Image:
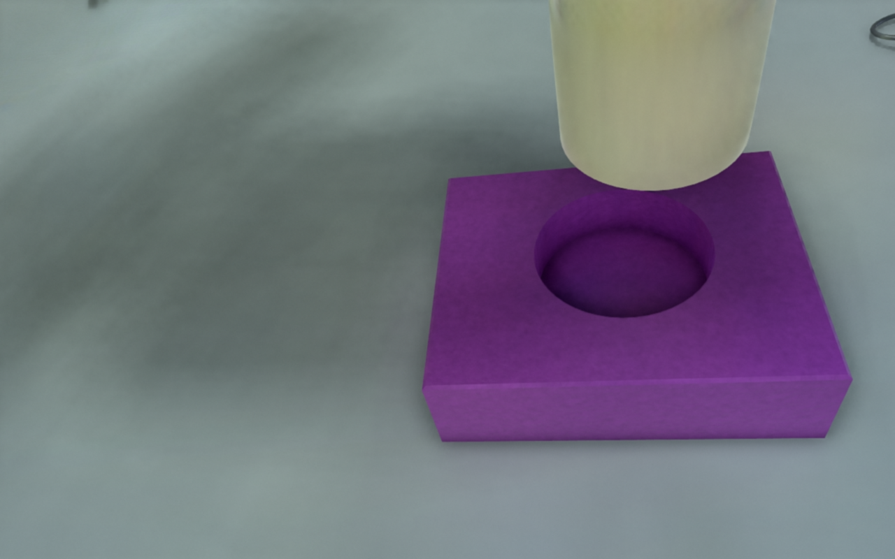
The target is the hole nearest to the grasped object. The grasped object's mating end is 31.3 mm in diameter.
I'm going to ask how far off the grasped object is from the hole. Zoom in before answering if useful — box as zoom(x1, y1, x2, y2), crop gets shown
zoom(415, 0, 895, 480)
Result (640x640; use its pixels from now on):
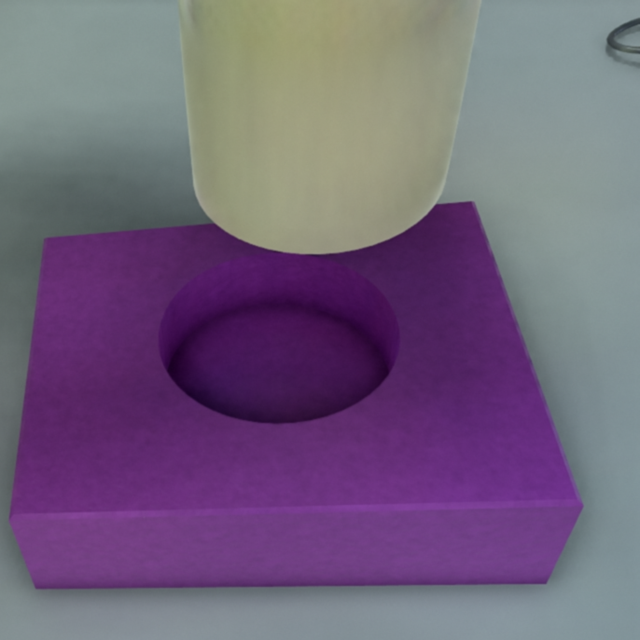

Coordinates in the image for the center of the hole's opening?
[275, 331]

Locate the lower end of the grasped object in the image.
[314, 187]

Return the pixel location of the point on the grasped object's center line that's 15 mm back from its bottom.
[320, 86]

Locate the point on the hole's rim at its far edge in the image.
[278, 252]

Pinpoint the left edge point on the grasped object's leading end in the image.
[201, 190]

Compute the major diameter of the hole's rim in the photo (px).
241 px

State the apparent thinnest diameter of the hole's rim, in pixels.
170 px

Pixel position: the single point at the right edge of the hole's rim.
[400, 333]

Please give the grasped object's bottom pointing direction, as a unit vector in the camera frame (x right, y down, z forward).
[0.18, 0.65, 0.74]

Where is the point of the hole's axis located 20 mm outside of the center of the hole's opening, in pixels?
[276, 228]

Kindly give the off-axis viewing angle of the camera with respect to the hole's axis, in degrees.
43°

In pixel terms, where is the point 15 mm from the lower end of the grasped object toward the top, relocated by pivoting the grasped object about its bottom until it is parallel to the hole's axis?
[319, 85]

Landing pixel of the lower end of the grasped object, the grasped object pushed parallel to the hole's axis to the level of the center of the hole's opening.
[307, 317]

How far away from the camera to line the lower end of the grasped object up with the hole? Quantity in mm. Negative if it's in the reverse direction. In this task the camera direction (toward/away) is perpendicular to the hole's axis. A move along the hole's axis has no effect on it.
-2.9

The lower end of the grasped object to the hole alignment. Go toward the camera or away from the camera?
Toward

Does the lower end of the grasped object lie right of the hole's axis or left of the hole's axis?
Right

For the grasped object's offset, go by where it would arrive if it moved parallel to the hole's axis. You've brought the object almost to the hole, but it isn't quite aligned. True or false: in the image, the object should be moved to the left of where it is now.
True

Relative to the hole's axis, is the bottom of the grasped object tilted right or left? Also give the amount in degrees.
0°
